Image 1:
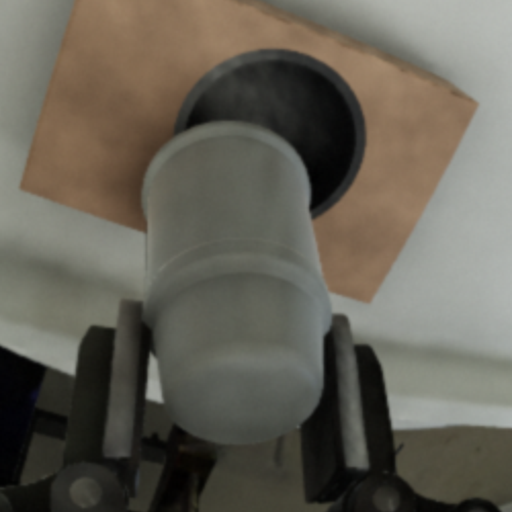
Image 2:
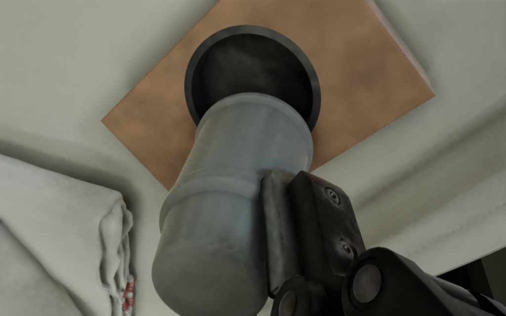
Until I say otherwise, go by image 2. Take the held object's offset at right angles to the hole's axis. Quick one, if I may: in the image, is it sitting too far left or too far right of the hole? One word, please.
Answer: right
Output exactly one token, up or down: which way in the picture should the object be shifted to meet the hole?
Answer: up
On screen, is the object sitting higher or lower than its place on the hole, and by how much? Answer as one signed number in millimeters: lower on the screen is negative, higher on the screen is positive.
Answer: -16.3 mm
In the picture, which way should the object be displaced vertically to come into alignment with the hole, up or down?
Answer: Up
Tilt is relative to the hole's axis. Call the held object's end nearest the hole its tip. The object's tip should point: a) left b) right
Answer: b
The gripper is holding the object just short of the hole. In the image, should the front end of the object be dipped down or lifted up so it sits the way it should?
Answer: down
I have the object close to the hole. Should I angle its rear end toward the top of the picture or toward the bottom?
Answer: Top
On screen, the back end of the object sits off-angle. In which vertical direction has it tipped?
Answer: Down
